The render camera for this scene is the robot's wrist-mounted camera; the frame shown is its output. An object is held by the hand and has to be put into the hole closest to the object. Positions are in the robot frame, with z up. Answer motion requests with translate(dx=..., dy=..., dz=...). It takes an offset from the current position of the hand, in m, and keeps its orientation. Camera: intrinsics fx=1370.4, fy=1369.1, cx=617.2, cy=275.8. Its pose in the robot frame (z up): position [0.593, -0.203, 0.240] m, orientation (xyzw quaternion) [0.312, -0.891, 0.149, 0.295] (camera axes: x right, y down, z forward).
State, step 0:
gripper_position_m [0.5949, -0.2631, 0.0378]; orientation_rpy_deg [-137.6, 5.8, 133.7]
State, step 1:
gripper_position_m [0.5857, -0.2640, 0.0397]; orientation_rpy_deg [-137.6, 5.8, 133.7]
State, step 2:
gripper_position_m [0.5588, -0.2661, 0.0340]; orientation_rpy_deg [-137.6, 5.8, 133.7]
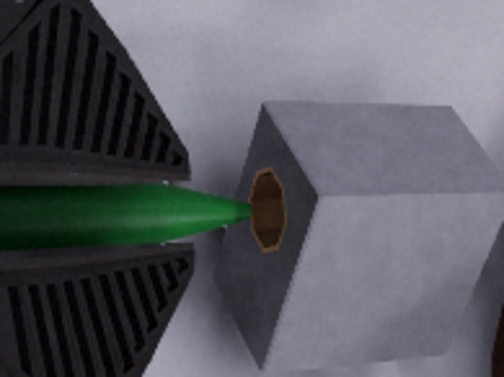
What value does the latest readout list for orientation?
[-137.6, 5.8, 133.7]

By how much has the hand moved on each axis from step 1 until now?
[-0.0269, -0.0021, -0.0057]

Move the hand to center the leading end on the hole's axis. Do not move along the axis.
translate(dx=0.0001, dy=-0.0001, dz=-0.0006)
